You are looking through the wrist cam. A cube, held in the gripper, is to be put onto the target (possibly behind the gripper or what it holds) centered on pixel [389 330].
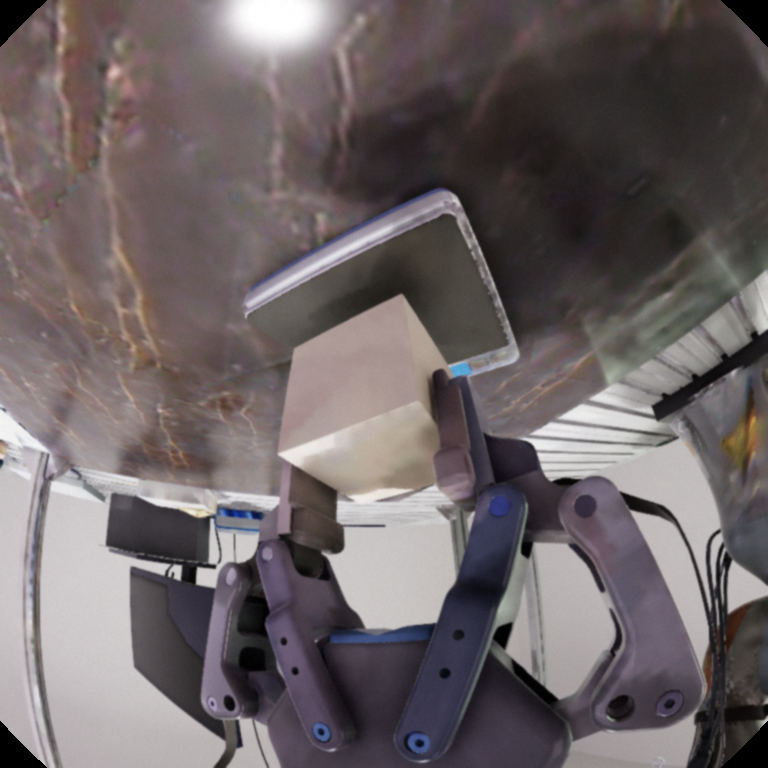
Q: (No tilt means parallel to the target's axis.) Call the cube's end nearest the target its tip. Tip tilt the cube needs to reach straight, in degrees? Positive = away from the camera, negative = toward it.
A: -12°
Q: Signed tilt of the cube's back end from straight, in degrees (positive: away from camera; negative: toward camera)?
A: -12°
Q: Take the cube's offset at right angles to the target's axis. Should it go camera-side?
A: No.
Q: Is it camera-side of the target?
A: Yes.
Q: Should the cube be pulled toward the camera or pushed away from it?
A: pushed
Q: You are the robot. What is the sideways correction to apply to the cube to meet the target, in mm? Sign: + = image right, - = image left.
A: +7 mm
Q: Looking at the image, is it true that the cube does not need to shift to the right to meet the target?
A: No
